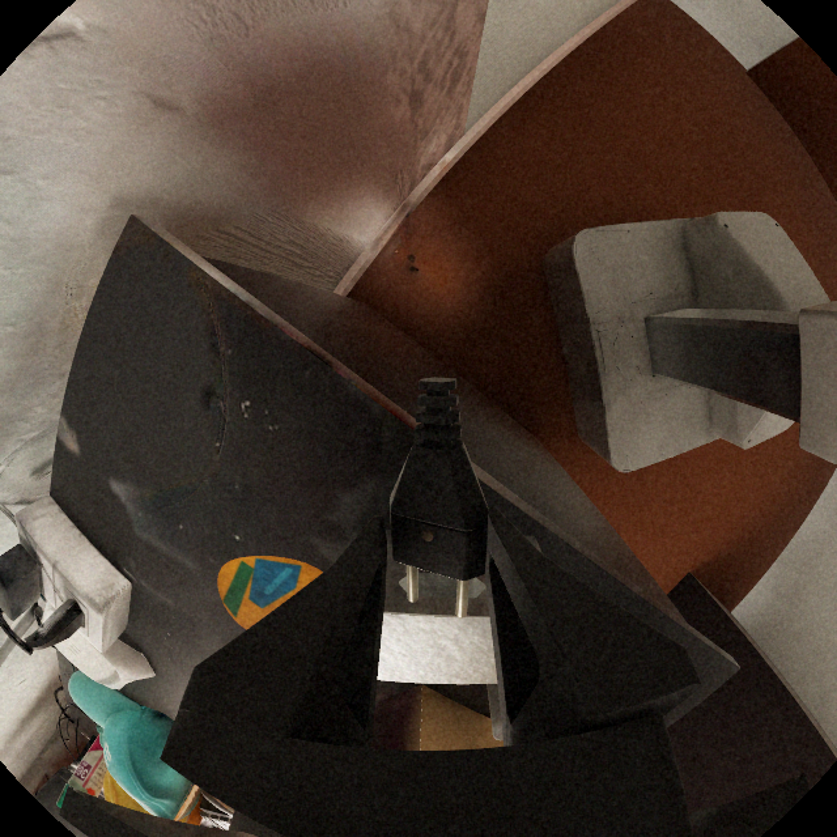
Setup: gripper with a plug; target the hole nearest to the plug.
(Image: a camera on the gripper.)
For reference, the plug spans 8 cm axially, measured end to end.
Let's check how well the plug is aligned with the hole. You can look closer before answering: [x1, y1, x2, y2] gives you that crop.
[250, 260, 660, 670]
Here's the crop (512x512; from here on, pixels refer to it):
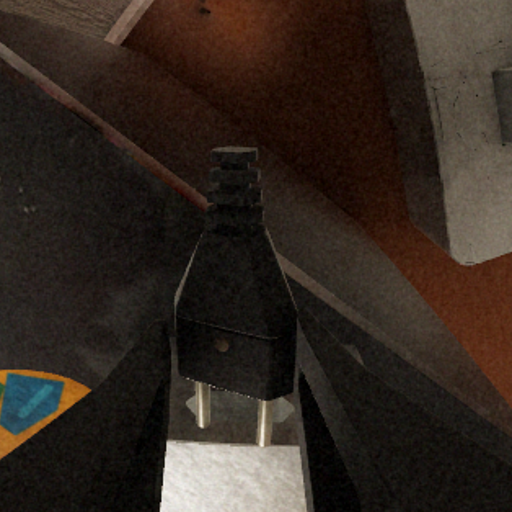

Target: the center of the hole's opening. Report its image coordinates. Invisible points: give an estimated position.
[240, 406]

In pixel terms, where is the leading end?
[232, 436]

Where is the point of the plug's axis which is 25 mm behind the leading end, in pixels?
[233, 365]

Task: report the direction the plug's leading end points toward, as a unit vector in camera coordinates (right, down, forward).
[0.01, 0.97, 0.22]

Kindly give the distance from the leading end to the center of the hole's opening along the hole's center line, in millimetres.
3

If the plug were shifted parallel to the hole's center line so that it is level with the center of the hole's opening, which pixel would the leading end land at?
[231, 444]

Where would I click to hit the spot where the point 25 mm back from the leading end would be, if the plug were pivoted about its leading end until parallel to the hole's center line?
[240, 367]

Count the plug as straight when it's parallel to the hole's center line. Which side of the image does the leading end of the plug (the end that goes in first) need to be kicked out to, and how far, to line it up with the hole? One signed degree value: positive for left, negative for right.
4°

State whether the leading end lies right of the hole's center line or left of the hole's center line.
left

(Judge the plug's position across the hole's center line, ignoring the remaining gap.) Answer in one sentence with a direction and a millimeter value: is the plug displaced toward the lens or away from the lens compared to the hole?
It is displaced 18 mm toward the lens.
